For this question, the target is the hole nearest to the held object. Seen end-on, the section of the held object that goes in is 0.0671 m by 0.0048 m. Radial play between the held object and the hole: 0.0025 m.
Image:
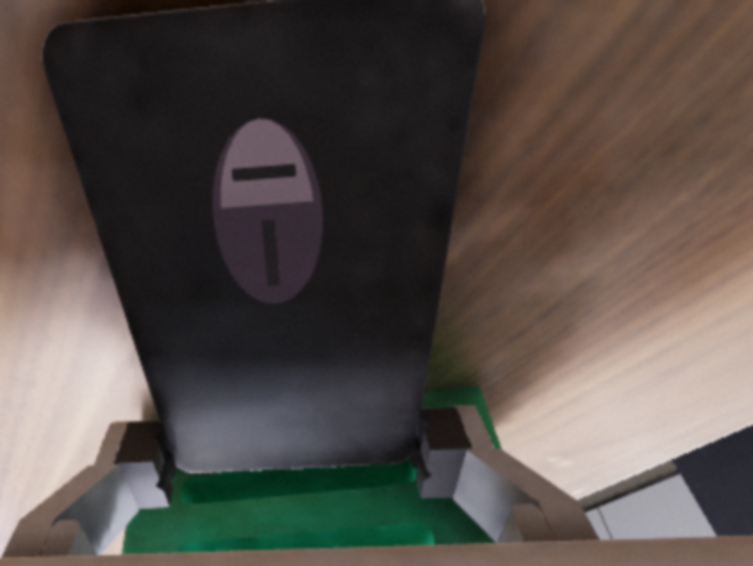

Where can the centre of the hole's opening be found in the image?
[296, 480]
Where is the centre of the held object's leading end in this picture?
[293, 465]
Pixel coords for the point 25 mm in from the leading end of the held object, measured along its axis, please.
[287, 398]
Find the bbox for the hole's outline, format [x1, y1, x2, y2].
[181, 455, 415, 503]
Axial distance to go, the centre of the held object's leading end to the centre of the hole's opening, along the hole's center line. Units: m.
0.0113 m
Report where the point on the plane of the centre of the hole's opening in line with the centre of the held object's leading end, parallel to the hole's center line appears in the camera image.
[297, 484]
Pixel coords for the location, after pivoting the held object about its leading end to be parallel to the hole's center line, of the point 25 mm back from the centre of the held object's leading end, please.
[281, 413]
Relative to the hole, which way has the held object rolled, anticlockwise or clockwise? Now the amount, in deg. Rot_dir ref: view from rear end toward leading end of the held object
1° clockwise
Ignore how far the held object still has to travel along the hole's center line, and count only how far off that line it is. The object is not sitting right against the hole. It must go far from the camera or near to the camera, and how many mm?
Far from the camera, by 1.5 mm.
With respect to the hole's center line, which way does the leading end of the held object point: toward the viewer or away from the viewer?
toward
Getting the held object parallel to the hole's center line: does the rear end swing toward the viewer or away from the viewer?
toward
